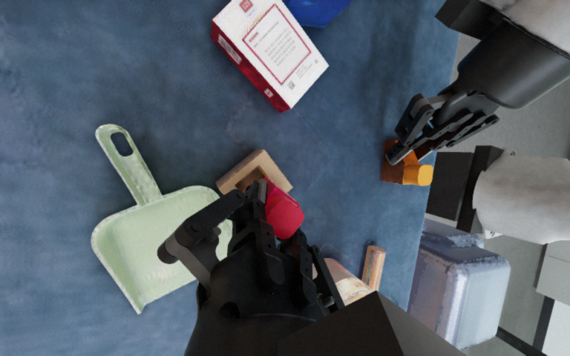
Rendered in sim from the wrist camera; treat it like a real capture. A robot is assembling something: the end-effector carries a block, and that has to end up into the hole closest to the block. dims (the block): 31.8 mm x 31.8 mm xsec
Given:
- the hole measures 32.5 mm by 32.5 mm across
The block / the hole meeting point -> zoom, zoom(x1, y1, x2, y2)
zoom(200, 150, 300, 250)
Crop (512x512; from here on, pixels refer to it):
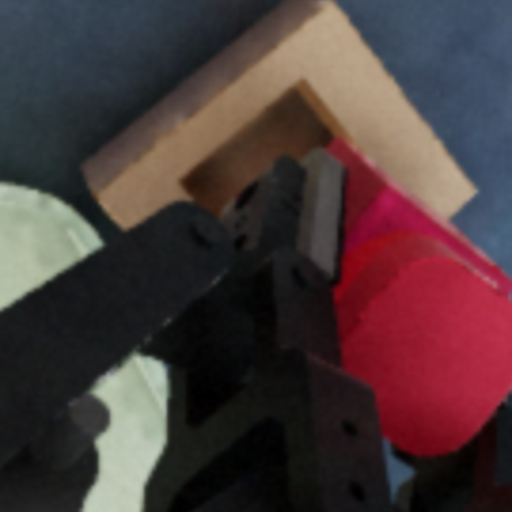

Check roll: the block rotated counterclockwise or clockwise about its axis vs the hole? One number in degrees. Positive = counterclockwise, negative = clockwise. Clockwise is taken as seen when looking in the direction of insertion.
13

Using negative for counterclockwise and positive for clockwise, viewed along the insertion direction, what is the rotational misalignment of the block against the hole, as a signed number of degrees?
-13°

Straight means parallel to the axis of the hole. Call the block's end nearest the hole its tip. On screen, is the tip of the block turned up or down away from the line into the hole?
up

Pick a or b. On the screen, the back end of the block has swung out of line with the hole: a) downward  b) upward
a

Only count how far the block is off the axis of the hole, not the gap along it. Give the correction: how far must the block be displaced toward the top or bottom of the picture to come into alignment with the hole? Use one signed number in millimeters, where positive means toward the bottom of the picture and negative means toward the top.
-10.5 mm

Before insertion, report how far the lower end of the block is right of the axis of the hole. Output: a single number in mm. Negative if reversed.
9.9

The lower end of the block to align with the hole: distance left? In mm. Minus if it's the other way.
9.9

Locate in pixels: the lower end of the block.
[346, 240]

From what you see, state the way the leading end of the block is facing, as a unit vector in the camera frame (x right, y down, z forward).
[-0.30, -0.23, 0.93]

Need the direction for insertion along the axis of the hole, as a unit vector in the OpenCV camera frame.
[-0.37, -0.13, 0.92]

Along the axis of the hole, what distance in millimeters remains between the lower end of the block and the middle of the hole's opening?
Hard to tell from this far: roughly 0 to 11 mm. A closer look would settle it.

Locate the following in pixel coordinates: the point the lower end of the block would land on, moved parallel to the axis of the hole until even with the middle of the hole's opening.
[338, 234]

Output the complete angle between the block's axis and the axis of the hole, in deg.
6
